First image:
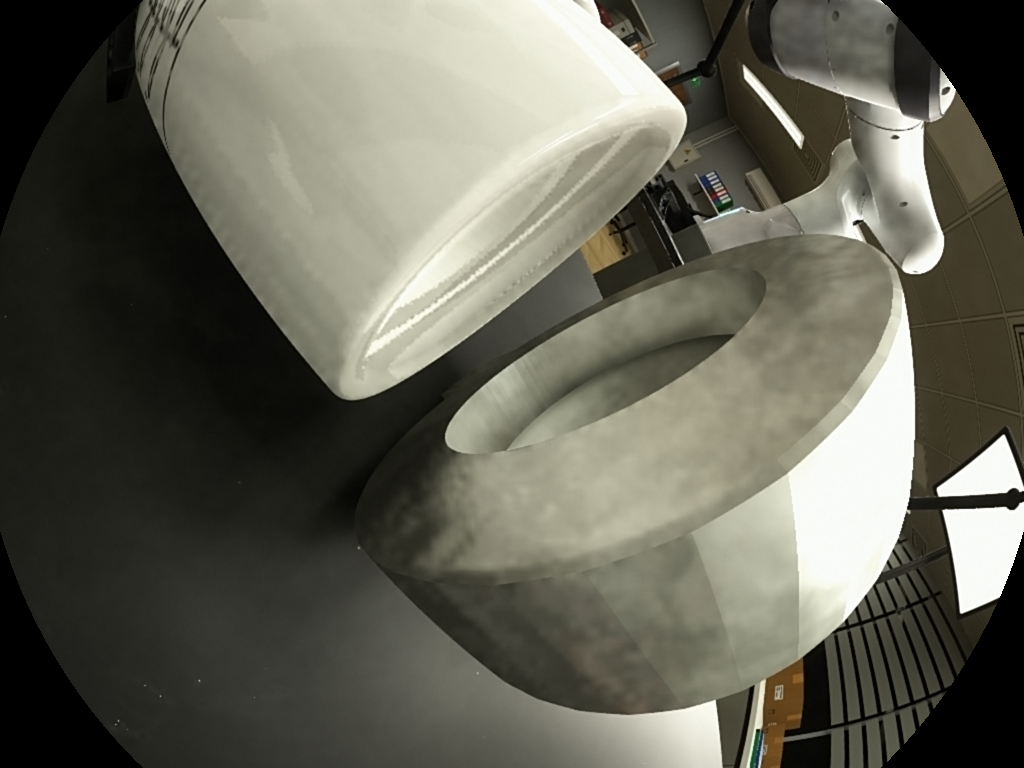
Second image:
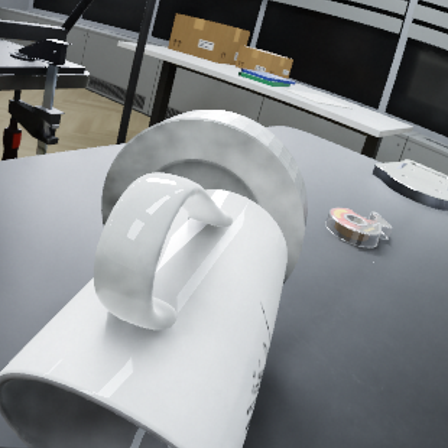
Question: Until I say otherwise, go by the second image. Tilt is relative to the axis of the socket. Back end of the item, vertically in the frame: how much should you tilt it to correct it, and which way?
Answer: 11°, up
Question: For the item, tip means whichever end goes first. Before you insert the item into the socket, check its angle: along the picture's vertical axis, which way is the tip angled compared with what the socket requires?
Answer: Up
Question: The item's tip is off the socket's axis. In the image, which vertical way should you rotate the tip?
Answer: Down
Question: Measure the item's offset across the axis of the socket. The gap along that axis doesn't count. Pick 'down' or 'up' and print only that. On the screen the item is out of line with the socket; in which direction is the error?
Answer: down
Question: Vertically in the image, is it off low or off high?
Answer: Low
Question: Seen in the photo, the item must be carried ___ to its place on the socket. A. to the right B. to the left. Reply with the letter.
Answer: B
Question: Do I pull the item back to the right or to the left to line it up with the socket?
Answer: left
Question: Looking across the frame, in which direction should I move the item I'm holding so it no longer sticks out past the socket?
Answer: To the left.
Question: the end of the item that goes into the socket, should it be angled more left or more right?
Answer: left
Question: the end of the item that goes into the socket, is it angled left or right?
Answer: right
